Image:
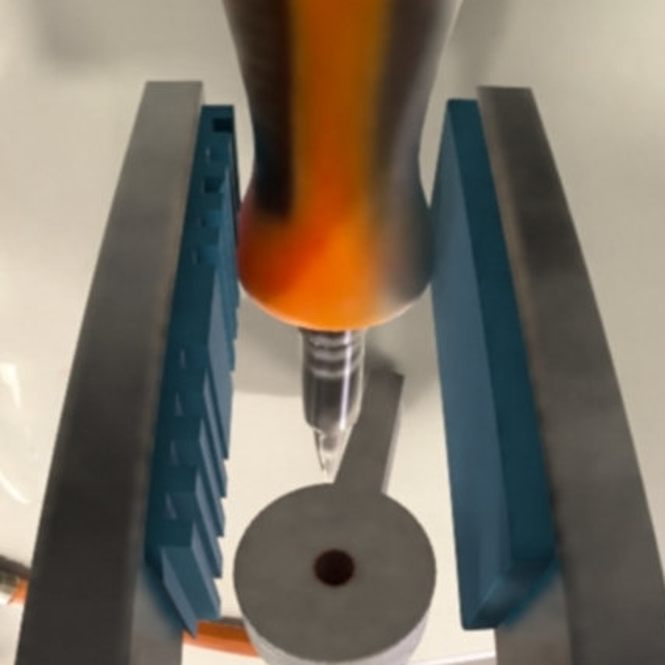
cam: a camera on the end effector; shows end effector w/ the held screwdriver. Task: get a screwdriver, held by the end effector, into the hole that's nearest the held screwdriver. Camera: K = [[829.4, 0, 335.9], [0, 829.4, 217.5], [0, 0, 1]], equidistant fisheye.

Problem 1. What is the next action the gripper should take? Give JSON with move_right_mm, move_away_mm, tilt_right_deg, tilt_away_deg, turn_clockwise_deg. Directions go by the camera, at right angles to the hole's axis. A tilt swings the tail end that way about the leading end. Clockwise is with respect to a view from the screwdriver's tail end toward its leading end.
{"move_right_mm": 0.4, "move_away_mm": 0.1, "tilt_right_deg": -2, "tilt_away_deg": -3, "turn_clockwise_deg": 0}
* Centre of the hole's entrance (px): [334, 567]
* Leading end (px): [329, 477]
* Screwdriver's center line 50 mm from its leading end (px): [334, 226]
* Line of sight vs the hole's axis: 24°
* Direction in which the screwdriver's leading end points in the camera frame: [-0.02, 0.77, 0.64]
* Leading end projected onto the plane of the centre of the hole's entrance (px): [332, 568]
